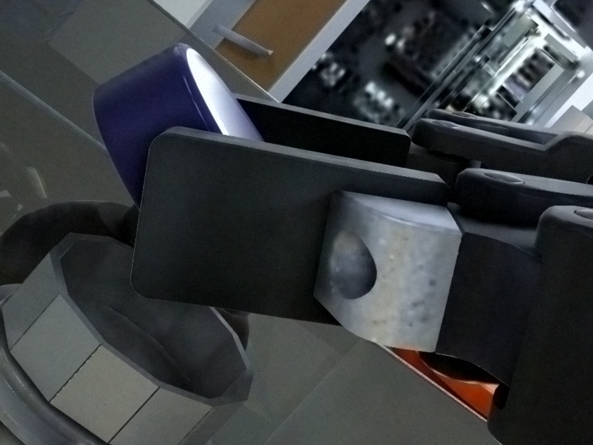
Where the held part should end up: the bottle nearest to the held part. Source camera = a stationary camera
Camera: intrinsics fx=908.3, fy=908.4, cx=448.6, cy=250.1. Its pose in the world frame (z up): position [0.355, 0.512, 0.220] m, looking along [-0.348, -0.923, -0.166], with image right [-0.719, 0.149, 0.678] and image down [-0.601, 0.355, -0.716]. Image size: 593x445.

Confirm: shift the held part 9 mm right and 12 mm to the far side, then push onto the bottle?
No. That move goes the wrong way. Tilt the held part's tail end 18 deg left and 6 deg to the near side, pivoting on its lower end. Move the held part 9 mm right and 12 mm to the near side. Then slide it straight on.
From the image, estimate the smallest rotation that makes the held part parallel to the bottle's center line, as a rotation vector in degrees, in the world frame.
[-3, 18, 0]
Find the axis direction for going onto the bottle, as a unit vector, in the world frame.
[0.00, 0.00, -1.00]
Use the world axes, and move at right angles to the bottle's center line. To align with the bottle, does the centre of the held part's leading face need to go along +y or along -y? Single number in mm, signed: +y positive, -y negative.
13
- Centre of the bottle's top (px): (159, 315)
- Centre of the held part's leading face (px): (175, 203)
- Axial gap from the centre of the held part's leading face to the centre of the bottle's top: 11 mm
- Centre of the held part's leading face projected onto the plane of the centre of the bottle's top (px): (132, 253)
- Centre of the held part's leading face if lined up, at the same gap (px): (205, 263)
